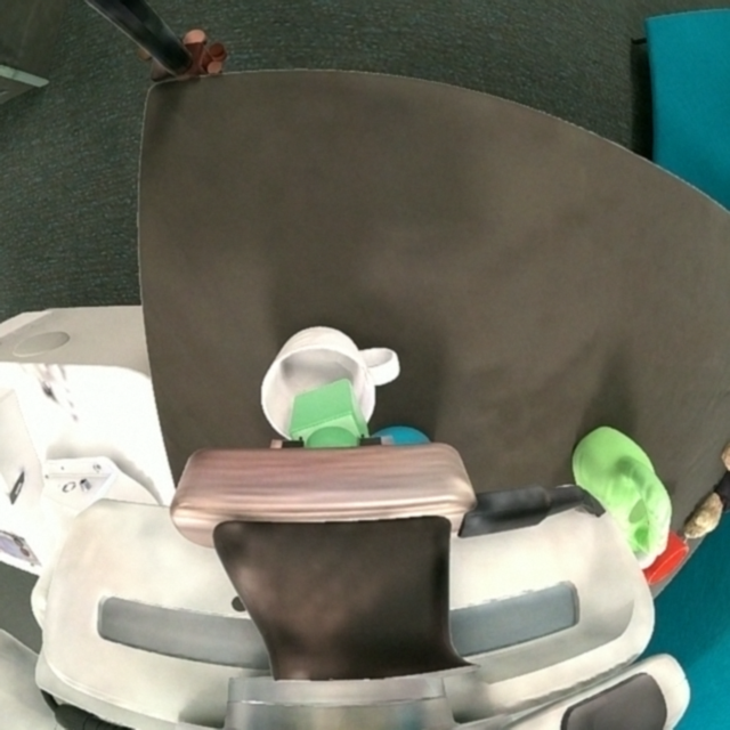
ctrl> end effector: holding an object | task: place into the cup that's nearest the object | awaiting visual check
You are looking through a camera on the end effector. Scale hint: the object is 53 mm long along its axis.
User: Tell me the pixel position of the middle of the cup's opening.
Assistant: (318, 399)

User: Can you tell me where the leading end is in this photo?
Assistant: (330, 410)

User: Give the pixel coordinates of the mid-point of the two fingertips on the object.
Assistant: (332, 447)

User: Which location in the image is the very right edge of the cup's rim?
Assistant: (373, 400)

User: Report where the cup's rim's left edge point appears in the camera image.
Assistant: (264, 399)

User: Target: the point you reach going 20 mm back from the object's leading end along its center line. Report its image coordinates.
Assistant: (331, 430)

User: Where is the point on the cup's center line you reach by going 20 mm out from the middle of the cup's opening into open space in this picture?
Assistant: (318, 419)

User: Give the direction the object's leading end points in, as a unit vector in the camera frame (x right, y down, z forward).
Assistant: [-0.10, -0.40, 0.91]

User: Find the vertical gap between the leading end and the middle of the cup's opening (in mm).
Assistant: 0.8

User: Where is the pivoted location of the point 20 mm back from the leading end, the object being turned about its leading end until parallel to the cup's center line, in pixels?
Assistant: (331, 430)

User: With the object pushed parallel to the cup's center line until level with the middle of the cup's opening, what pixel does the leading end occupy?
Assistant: (330, 409)

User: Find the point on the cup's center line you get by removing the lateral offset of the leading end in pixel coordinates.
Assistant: (318, 400)

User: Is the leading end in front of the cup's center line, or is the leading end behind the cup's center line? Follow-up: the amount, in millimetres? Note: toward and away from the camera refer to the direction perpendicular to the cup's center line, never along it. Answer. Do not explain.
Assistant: 6.0 mm behind

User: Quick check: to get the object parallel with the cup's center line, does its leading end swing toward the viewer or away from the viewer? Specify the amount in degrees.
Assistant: 0°

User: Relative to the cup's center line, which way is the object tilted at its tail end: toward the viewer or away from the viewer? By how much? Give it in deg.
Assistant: 0°

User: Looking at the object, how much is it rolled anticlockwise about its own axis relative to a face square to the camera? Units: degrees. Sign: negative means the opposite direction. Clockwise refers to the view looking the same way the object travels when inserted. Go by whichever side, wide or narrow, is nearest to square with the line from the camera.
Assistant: +19

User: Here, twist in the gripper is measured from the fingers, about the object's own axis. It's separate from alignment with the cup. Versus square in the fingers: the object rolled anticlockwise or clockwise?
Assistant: anticlockwise
